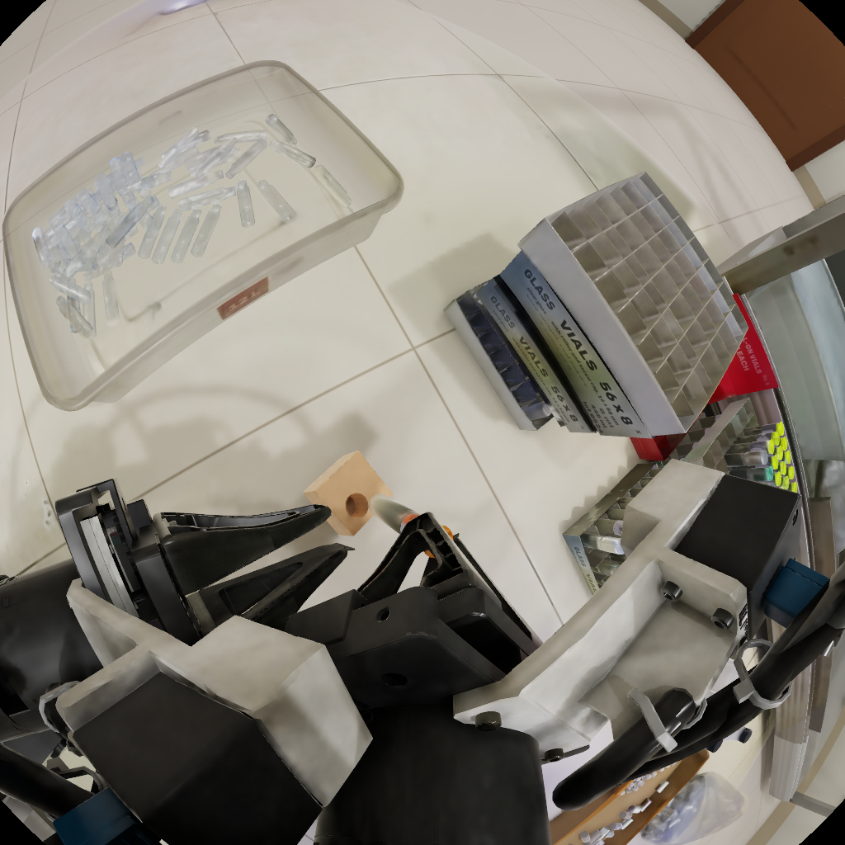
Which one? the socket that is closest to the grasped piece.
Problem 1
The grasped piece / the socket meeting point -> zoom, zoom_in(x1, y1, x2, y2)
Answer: zoom_in(320, 430, 440, 550)
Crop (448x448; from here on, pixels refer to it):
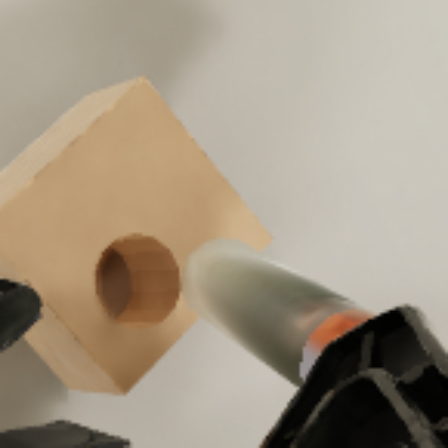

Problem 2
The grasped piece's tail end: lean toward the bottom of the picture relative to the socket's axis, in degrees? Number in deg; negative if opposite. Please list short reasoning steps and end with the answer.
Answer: Leading end at (220,278)
30 mm back along its center line: (285,320)
If it were straight, that would be at (315,272)
The difference has a component of 45.9 px toward the bottom of the picture
At about 6.59 px/mm, that's 45.9 / 6.59 = 7.0 mm
Its tail end leans asin(7.0 / 30) = 13° that way, so its leading end points toward the top of the picture
Answer: 13

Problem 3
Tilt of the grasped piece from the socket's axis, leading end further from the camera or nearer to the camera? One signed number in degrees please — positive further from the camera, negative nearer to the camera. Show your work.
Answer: Leading end at (220,278)
30 mm back along its center line: (285,320)
If it were straight, that would be at (315,272)
The difference has a component of 29.0 px nearer to the camera
At about 5.69 px/mm, that's 29.0 / 5.69 = 5.1 mm
Its tail end leans asin(5.1 / 30) = 10° that way, so its leading end points further from the camera
Answer: 10
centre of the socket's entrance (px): (138,281)
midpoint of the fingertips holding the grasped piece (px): (428,379)
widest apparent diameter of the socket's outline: 95 px
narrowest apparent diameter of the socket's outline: 85 px
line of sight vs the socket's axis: 25°
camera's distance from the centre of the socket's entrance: 27.6 cm
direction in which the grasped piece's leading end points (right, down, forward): [-0.43, -0.02, 0.90]
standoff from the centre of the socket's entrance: 32.3 mm
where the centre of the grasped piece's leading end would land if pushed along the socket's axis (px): (137,283)
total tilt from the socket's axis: 17°
